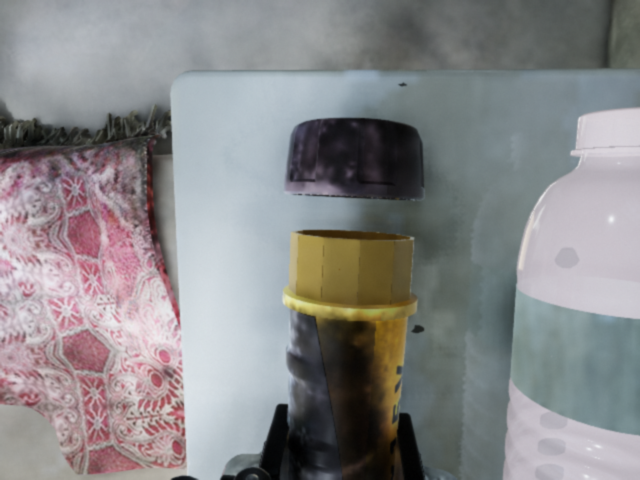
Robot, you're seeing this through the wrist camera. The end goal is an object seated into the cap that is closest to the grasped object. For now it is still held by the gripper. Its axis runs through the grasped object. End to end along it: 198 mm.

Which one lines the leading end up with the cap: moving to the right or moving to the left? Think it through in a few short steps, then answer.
Leading end at (352, 234), cap at (353, 197)
Gap along the axis ≈ 13.8 mm
Pushed straight in, it lands at (354, 197)
Its miss has a component of 1.7 px to the right
Scale that way ≈ 2.7 px/mm
Offset = 1.7 / 2.7 = 0.6 mm
=> left
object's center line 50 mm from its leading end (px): (345, 364)
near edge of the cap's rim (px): (353, 196)
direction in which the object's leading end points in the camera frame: [0.05, -0.99, -0.09]
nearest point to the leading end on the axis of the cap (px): (351, 233)
